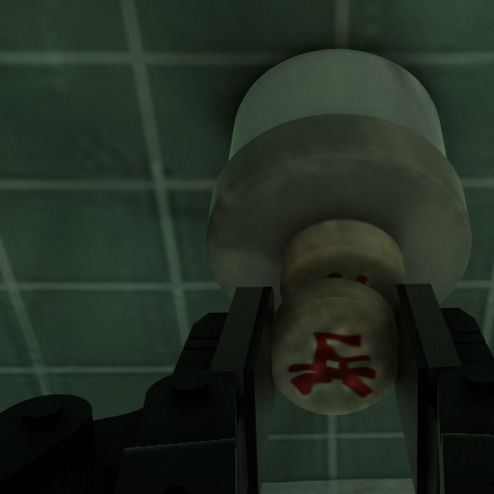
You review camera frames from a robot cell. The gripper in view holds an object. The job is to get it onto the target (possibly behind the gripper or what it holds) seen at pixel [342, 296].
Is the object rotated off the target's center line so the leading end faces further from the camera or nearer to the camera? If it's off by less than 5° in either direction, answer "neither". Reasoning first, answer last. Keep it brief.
If it were straight, the object would be seen about 51° from end-on
It's seen about 32° from end-on
Its back end leans 51 - 32 = 19° nearer to the camera, so its leading end points further from the camera
Answer: further

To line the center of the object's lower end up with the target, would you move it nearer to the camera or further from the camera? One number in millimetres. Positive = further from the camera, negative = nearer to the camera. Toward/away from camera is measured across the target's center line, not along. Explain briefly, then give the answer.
Leading end at (334, 332), target at (342, 296)
Gap along the axis ≈ 5.2 mm
Pushed straight on, it lands at (334, 311)
Its miss has a component of 15.1 px further from the camera
Scale that way ≈ 3.38 px/mm
Offset = 15.1 / 3.38 = 4.5 mm
Answer: -4.5

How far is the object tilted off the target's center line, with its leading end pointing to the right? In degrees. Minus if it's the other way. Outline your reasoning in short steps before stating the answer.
Leading end at (334, 332)
10 mm back along its center line: (334, 361)
If it were straight, that would be at (334, 375)
The difference has a component of 0.5 px to the right
At about 5.41 px/mm, that's 0.5 / 5.41 = 0.1 mm
Its back end leans asin(0.1 / 10) = 1° that way, so its leading end points to the left
Answer: -1

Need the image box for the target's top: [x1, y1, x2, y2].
[279, 251, 404, 336]
